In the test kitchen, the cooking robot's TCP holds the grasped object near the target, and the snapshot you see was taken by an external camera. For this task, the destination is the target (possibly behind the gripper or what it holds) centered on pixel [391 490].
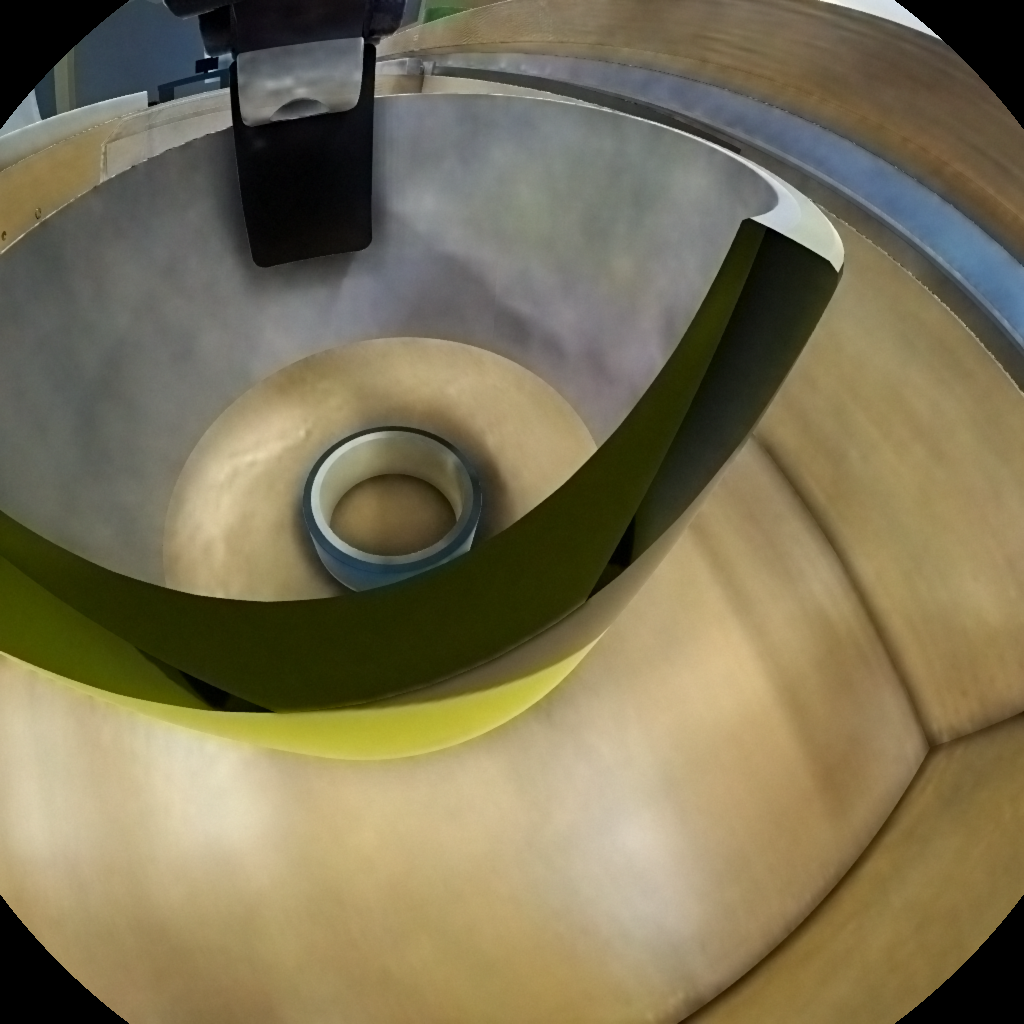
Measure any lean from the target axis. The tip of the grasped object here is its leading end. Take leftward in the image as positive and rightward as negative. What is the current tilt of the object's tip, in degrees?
-7°
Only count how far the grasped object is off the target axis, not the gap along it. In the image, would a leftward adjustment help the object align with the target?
No
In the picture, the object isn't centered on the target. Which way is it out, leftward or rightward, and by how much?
Leftward, 4 mm
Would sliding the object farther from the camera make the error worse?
No
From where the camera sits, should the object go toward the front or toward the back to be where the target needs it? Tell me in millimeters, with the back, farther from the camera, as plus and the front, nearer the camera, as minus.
+4 mm
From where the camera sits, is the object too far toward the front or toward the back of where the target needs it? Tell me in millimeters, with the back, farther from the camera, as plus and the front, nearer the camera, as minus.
-4 mm
